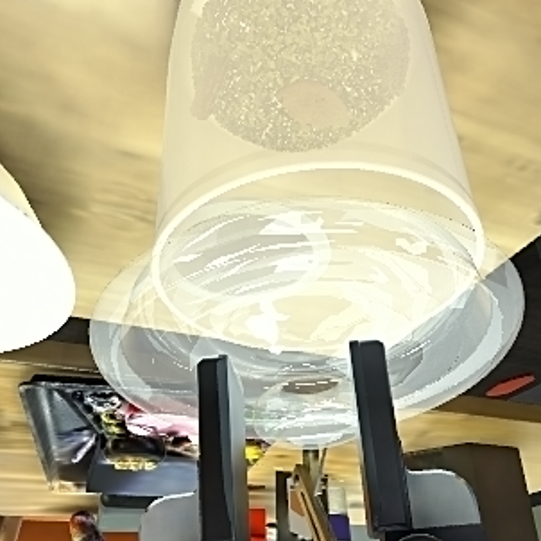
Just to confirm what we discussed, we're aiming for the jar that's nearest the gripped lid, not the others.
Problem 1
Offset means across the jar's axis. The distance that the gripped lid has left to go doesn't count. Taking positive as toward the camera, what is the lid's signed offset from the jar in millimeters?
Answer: +17.7 mm

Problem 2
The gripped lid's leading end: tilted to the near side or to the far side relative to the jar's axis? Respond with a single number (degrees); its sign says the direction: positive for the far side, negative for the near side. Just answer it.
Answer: 4

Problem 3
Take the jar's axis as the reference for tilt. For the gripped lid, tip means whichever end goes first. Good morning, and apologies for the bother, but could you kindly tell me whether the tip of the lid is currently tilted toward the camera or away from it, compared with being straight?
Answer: Away

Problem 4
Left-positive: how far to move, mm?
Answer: -4.1 mm

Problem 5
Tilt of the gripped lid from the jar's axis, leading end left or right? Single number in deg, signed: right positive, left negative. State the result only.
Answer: -2
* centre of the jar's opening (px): (316, 280)
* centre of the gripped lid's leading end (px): (302, 311)
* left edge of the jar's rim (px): (163, 293)
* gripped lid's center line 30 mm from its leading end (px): (314, 432)
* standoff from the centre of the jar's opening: 19.4 mm
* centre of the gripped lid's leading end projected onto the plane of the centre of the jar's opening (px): (297, 243)
